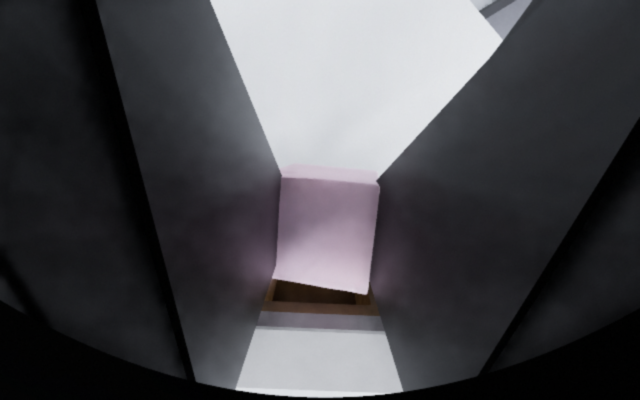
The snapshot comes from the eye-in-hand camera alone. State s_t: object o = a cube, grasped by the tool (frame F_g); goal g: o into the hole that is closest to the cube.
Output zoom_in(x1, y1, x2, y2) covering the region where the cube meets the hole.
zoom_in(250, 110, 470, 330)
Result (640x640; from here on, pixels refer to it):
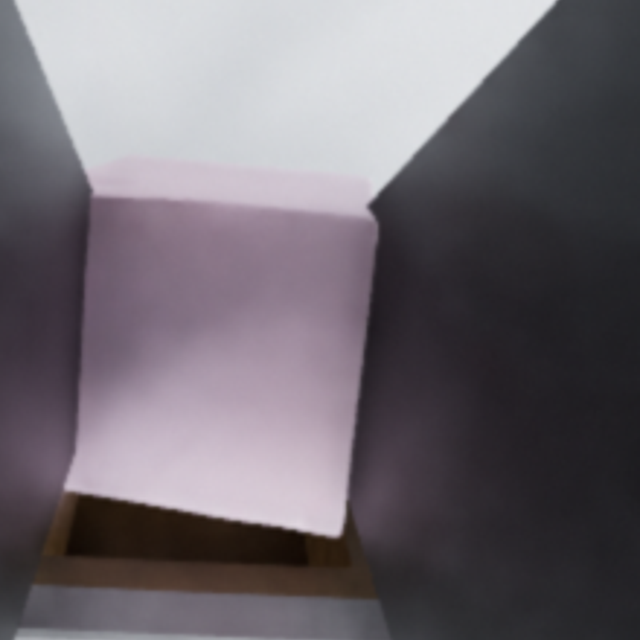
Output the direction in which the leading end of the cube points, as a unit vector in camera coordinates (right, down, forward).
[-0.07, 0.96, 0.25]
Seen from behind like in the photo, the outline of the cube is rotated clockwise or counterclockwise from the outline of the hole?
clockwise
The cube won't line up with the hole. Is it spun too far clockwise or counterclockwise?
It's spun 11° too far clockwise.
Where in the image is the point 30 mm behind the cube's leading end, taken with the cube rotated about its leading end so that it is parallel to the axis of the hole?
(223, 224)
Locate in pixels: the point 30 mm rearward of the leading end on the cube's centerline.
(226, 214)
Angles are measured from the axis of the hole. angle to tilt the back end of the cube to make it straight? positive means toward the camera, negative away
+9°
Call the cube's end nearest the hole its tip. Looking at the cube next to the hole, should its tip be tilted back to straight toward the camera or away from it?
Its tip should be tilted back away from the camera.
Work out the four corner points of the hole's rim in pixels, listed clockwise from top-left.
(79, 381), (312, 392), (354, 569), (28, 554)
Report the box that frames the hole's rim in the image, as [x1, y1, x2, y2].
[28, 381, 354, 569]
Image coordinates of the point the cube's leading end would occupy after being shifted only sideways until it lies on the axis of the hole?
(196, 437)
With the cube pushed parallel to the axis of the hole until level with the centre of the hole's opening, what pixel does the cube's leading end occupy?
(205, 463)
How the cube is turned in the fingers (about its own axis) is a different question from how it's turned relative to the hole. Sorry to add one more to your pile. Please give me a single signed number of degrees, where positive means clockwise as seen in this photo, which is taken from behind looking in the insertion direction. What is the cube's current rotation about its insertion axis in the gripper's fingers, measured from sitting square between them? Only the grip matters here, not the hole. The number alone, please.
11
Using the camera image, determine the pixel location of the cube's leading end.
(207, 440)
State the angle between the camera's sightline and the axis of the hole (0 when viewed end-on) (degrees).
52 degrees
